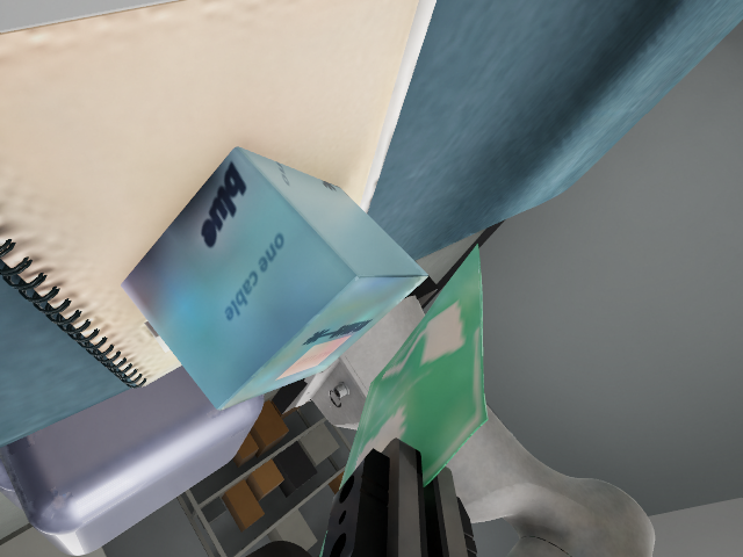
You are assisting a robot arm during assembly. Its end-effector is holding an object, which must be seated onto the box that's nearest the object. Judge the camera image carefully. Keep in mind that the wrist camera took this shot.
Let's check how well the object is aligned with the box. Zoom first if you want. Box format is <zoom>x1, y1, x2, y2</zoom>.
<zoom>90, 137, 510, 557</zoom>
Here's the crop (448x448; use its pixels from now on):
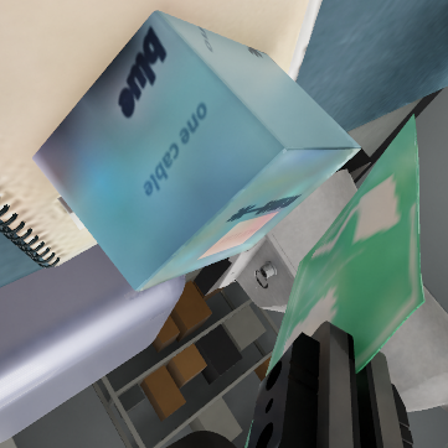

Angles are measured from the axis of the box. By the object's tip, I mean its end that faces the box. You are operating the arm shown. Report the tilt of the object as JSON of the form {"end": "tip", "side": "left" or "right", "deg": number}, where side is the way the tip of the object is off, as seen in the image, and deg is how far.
{"end": "tip", "side": "left", "deg": 24}

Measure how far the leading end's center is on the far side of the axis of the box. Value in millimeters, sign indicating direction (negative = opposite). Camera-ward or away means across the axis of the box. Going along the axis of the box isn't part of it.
-16.4

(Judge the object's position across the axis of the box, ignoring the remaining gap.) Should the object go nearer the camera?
No

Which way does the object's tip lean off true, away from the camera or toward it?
Toward

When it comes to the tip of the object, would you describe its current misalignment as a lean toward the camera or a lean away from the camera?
Toward
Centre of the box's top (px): (263, 211)
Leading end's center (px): (320, 265)
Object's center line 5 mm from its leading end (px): (333, 273)
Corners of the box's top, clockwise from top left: (134, 294), (289, 145), (363, 148), (249, 250)
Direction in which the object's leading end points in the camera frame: [-0.86, -0.50, -0.05]
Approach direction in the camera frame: [-0.60, -0.75, 0.27]
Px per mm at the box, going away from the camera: 0.6
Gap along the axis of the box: 29.7 mm
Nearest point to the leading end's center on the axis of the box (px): (311, 276)
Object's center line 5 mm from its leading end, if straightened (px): (330, 278)
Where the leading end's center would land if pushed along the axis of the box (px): (268, 195)
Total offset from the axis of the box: 17.1 mm
